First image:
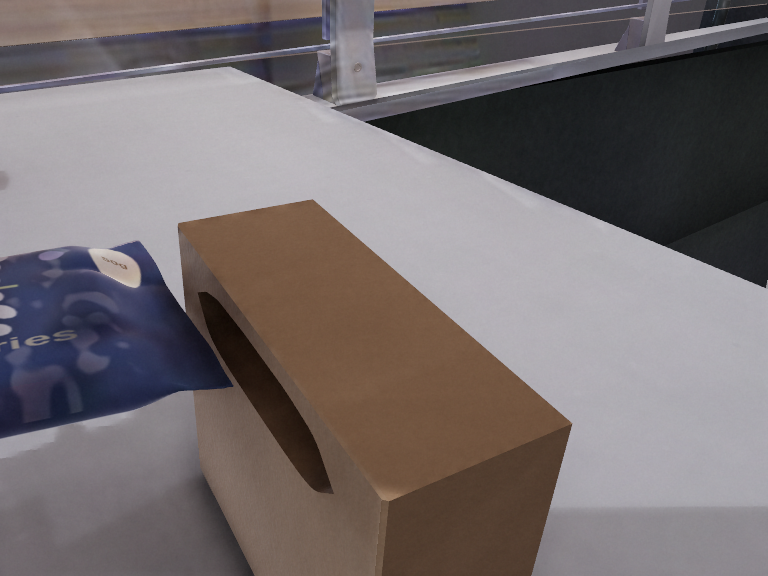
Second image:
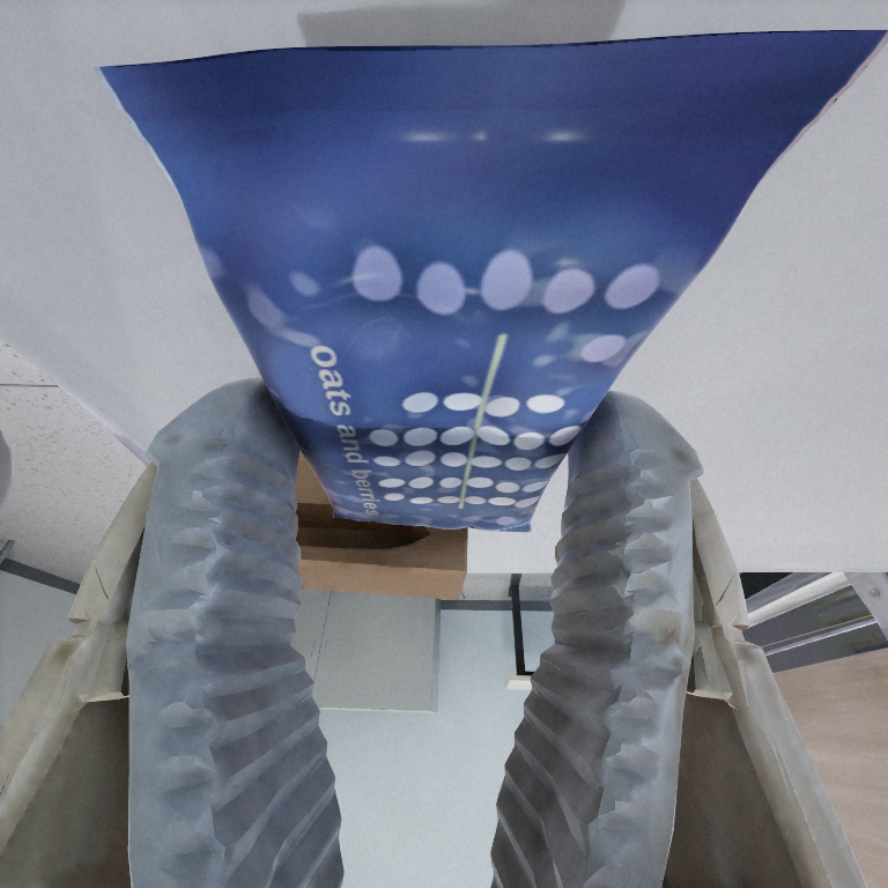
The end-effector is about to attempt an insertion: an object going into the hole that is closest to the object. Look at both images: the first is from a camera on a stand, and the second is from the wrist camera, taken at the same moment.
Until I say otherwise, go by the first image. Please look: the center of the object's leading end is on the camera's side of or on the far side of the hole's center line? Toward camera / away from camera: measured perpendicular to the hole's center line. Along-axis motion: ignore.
far side
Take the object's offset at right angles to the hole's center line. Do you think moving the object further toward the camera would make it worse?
No
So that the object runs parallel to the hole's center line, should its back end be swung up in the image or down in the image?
down
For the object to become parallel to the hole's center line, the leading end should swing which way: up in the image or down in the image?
up
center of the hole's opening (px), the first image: (254, 378)
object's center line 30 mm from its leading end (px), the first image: (39, 325)
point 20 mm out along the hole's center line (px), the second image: (321, 498)
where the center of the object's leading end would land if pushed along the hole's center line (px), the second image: (431, 529)
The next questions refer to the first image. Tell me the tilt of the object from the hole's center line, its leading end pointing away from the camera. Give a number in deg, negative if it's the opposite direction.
3
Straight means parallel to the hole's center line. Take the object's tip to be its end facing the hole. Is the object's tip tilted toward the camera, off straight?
No.
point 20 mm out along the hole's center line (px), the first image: (152, 408)
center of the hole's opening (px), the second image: (332, 525)
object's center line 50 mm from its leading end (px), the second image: (436, 453)
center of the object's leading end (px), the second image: (432, 525)
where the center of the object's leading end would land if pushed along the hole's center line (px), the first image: (197, 299)
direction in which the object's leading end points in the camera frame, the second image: [-0.04, 0.51, 0.86]
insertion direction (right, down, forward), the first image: [0.85, -0.22, 0.47]
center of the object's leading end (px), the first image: (182, 302)
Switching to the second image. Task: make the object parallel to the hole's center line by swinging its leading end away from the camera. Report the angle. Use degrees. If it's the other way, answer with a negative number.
-5
